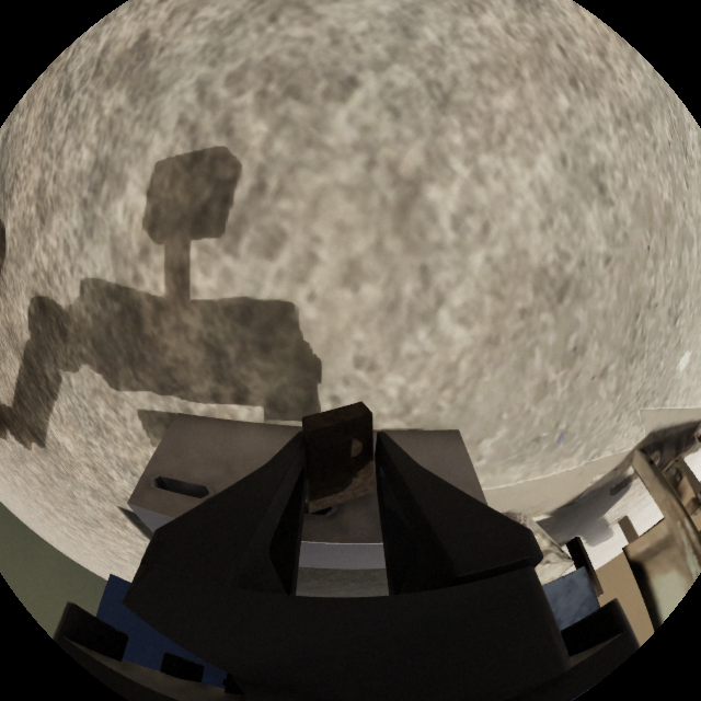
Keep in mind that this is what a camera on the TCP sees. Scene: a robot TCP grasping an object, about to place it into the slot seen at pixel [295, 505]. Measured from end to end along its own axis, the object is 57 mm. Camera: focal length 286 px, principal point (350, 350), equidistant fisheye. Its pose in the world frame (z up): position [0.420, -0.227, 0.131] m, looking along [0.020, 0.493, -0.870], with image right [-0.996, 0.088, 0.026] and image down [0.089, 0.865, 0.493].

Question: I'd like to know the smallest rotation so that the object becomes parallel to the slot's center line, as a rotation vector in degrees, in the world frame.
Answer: [-4, 1, -4]
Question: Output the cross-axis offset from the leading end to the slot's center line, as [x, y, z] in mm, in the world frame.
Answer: [22.6, -3.6, 0.8]
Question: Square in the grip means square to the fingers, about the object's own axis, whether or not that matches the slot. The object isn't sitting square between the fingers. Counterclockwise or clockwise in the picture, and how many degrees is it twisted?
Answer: Counterclockwise, 23°
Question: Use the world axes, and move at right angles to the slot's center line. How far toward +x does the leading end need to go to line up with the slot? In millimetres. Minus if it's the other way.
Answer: +22.6
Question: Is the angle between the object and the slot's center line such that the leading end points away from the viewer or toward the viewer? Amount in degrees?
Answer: Toward, 4 deg
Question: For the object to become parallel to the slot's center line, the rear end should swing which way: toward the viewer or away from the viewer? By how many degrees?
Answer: Toward, 4 deg
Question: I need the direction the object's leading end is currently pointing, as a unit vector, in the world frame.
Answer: [0.09, 0.99, 0.06]
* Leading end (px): (341, 502)
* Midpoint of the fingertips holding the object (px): (341, 443)
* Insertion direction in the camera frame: [-0.07, 0.87, 0.49]
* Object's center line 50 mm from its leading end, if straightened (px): (348, 433)
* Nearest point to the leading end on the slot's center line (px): (294, 501)
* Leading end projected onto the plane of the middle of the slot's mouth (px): (341, 506)
